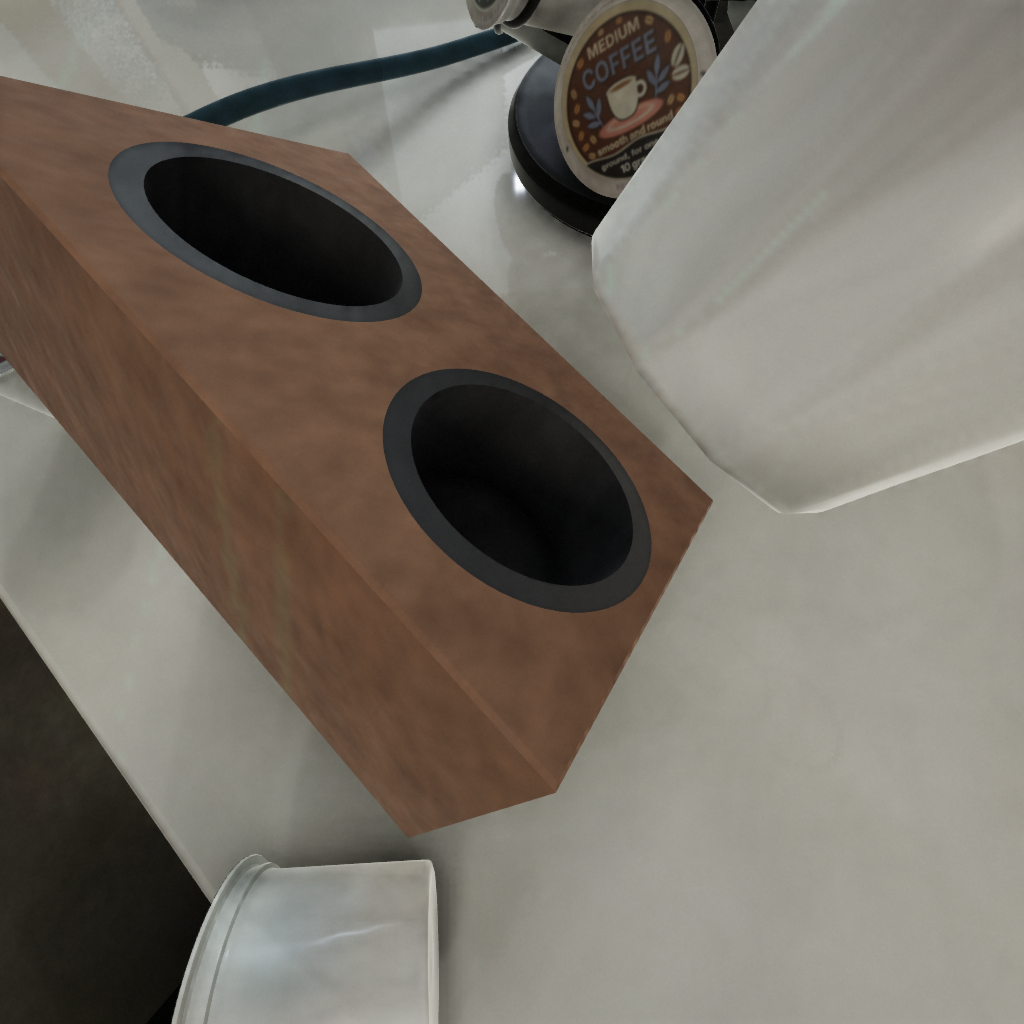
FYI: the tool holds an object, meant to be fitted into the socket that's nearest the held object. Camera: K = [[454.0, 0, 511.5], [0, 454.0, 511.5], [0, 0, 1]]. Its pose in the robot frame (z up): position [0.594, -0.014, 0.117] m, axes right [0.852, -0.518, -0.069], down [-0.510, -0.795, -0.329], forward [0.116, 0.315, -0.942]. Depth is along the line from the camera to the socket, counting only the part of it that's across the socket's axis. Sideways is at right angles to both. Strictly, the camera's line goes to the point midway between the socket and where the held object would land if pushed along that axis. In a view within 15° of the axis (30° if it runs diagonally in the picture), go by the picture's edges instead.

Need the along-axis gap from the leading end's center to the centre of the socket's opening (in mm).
34.9 mm
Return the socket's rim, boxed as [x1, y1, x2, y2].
[411, 384, 632, 585]
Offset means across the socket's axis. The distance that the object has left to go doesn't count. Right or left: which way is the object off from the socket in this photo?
It's off to the right.
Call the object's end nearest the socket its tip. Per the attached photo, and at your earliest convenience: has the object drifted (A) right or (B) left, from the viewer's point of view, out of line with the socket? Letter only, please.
A
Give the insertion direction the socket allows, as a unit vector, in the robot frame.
[-0.63, 0.00, -0.78]
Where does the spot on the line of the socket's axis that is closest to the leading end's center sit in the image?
(668, 304)
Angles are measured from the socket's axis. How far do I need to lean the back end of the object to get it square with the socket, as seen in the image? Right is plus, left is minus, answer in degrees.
-9°
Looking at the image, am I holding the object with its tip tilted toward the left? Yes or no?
Yes
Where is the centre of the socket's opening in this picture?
(532, 473)
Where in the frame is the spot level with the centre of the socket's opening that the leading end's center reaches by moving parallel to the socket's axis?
(541, 541)
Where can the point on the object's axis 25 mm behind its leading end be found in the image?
(1004, 143)
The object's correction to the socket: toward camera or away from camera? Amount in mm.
Away from camera, 12.3 mm.
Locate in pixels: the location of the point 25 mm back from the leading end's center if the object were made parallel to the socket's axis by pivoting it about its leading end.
(968, 105)
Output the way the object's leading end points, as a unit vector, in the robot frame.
[-0.66, 0.14, -0.73]
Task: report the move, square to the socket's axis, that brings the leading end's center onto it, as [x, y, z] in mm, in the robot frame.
[6.2, 12.8, -5.0]
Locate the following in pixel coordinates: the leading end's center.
(707, 371)
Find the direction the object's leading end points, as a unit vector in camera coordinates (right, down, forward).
[-0.59, 0.47, 0.66]
